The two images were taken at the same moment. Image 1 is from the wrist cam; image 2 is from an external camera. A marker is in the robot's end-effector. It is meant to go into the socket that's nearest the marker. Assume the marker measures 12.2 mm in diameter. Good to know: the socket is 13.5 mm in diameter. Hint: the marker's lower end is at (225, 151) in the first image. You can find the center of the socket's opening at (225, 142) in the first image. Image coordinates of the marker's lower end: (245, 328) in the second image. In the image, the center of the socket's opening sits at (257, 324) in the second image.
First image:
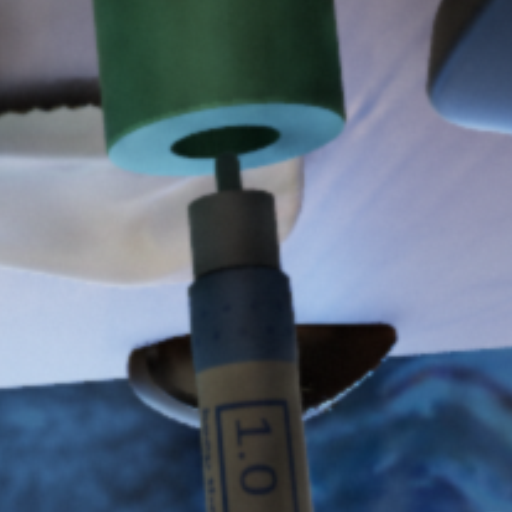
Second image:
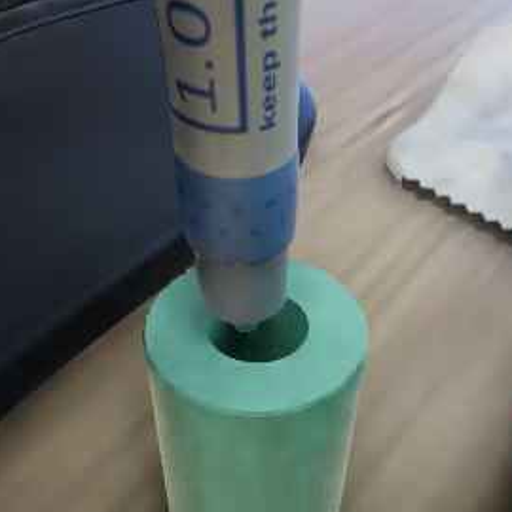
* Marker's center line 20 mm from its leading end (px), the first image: (240, 313)
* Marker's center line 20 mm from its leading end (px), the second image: (239, 200)
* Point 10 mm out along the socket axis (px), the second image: (258, 265)
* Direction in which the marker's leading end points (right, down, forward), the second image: [-0.05, 0.66, 0.75]
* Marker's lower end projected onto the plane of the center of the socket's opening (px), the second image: (245, 339)
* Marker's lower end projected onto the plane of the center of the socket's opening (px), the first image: (224, 135)

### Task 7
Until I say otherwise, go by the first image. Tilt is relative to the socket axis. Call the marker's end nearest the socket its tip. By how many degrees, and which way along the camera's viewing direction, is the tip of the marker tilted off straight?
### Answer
3.7° away from the camera

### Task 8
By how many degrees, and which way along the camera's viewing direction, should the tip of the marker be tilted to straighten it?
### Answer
3.7° toward the camera

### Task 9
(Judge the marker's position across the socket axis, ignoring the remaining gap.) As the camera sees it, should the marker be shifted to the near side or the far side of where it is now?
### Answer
the far side

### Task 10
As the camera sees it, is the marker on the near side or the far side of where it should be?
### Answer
the near side

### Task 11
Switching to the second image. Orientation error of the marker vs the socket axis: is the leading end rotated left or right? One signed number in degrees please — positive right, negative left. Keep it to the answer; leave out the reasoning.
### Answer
1.5

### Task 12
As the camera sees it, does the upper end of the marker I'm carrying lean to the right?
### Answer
No

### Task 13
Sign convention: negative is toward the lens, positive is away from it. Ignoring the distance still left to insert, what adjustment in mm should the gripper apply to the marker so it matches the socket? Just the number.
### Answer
2.7
